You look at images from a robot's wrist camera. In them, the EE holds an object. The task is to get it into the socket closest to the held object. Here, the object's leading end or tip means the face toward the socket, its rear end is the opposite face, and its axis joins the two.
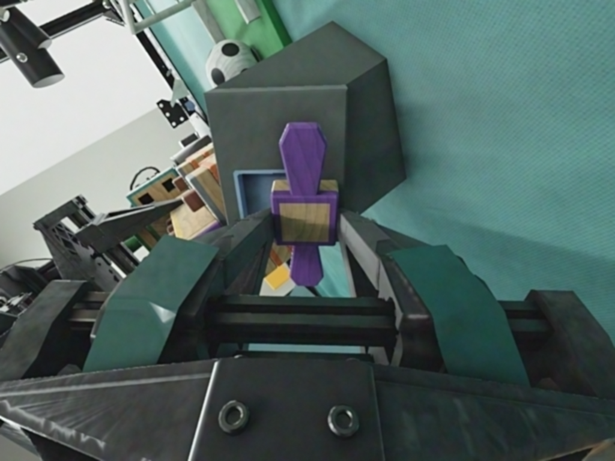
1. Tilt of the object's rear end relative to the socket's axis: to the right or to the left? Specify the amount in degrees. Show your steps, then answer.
Leading end at (306, 205)
10 mm back along its center line: (305, 216)
If it were straight, that would be at (305, 213)
The difference has a component of 0.6 px to the right
At about 1.99 px/mm, that's 0.6 / 1.99 = 0.3 mm
Its rear end leans asin(0.3 / 10) = 2° that way, so its leading end points to the left
Final answer: Right, 2 degrees
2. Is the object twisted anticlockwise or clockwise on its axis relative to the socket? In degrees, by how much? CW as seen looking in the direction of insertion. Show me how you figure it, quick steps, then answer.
Across its leading end, its midline runs from (276, 204) to (336, 205)
Matched to the socket, that would run from (276, 205) to (336, 204)
So it's rolled about 1° clockwise
Final answer: Clockwise, 1 degree
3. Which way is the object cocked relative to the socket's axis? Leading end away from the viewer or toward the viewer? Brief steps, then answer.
If it were straight, the object would be seen about 26° from end-on
It's seen about 35° from end-on
Its rear end leans 35 - 26 = 9° away from the viewer, so its leading end points toward the viewer
Final answer: Toward
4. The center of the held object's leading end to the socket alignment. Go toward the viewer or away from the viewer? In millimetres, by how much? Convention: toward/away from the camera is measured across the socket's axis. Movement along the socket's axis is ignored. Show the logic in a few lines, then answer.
Leading end at (306, 205), socket at (272, 203)
Gap along the axis ≈ 4.4 mm
Pushed straight in, it lands at (306, 201)
Its miss has a component of 8.0 px toward the viewer
Scale that way ≈ 1.66 px/mm
Offset = 8.0 / 1.66 = 4.8 mm
Final answer: Away, 4.8 mm
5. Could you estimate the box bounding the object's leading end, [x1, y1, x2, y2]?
[273, 178, 337, 228]
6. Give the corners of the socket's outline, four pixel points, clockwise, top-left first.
(236, 173), (302, 172), (305, 229), (245, 230)
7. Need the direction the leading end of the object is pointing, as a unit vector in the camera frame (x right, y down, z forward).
[0.03, -0.63, 0.77]
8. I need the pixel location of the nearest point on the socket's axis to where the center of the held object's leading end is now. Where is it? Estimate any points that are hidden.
(271, 206)
